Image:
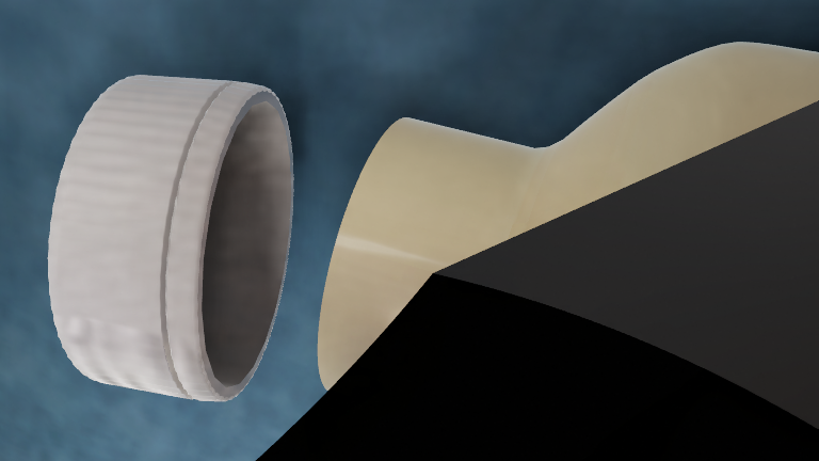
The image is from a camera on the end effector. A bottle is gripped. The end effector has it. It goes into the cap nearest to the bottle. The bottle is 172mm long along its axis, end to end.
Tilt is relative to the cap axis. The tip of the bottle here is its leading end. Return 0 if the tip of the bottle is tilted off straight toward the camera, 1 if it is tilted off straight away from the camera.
1
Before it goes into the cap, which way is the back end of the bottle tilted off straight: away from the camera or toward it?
The back end is tilted 6.2° toward the camera.
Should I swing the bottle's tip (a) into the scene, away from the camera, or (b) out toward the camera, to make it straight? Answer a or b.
b
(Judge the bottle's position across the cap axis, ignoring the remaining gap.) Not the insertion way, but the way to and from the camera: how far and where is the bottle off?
3.4 mm too close to the camera
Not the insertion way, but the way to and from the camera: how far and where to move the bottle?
3.4 mm farther from the camera
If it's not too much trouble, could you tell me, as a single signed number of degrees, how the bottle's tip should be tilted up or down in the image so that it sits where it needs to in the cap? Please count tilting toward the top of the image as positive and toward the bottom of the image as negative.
-8.3°
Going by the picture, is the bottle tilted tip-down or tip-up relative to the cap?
tip-up
